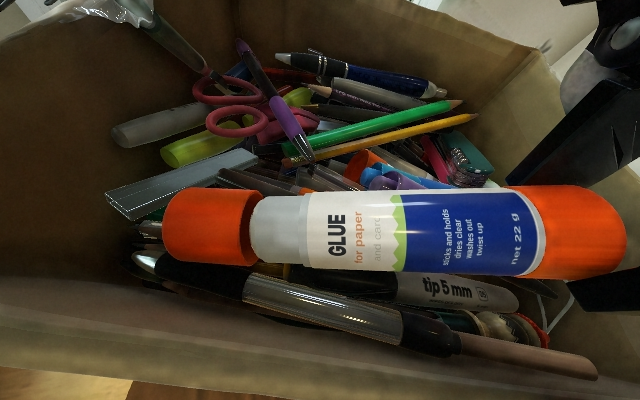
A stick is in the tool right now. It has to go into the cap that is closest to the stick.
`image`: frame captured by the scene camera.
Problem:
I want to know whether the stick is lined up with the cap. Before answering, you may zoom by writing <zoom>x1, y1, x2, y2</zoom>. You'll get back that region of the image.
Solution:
<zoom>110, 20, 490, 400</zoom>
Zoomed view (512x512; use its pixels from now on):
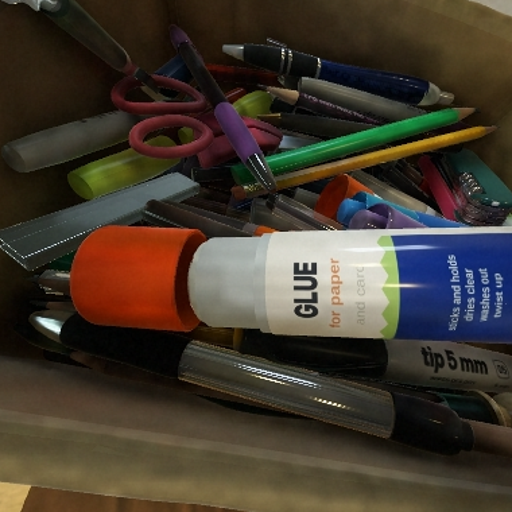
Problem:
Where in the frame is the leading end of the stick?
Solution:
(206, 281)
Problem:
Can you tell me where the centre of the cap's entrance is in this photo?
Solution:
(196, 279)
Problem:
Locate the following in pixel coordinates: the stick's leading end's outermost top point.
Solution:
(207, 242)
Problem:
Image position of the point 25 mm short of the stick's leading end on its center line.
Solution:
(294, 279)
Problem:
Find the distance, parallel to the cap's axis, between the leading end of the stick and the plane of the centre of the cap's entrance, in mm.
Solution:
2.4 mm
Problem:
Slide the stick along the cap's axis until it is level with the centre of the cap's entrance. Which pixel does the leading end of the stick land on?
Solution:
(198, 281)
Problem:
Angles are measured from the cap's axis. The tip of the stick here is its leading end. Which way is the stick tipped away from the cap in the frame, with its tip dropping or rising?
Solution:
dropping
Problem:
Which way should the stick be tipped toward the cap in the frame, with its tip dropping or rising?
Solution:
rising
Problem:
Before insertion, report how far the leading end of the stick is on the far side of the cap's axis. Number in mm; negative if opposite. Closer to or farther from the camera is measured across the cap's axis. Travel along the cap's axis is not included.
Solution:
+1.4
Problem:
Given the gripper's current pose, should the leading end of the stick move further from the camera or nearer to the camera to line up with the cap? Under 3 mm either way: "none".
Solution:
none
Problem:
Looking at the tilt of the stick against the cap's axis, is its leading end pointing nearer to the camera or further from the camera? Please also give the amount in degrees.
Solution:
7 degrees further
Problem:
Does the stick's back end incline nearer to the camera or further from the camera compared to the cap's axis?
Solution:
nearer
